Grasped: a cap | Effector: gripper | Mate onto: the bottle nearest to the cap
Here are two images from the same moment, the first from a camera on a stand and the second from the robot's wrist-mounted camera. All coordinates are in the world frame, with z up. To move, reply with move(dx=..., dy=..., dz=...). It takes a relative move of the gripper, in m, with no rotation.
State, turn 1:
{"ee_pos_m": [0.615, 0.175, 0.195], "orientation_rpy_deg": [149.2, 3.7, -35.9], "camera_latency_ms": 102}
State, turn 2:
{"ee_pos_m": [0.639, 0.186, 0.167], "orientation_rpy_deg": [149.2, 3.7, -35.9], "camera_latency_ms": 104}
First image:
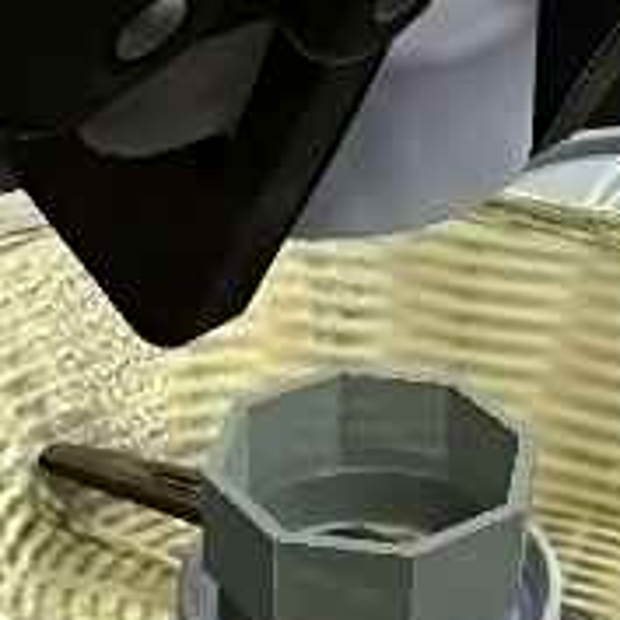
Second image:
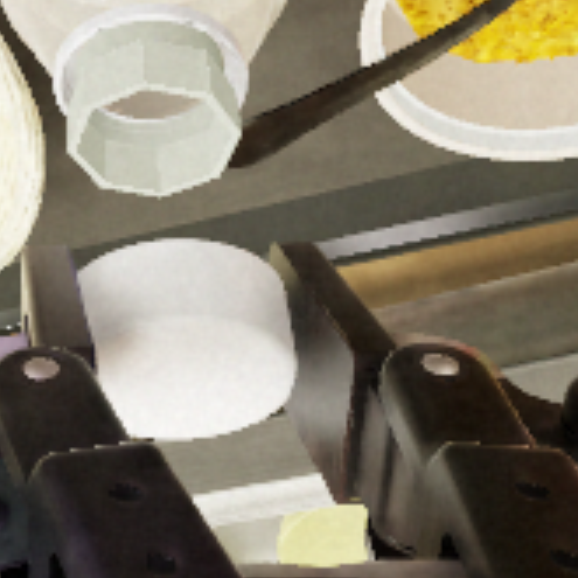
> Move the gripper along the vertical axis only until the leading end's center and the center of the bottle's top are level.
move(dx=0.000, dy=0.000, dz=-0.028)
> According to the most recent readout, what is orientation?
[149.2, 3.7, -35.9]
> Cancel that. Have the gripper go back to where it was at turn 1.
move(dx=-0.024, dy=-0.011, dz=0.028)
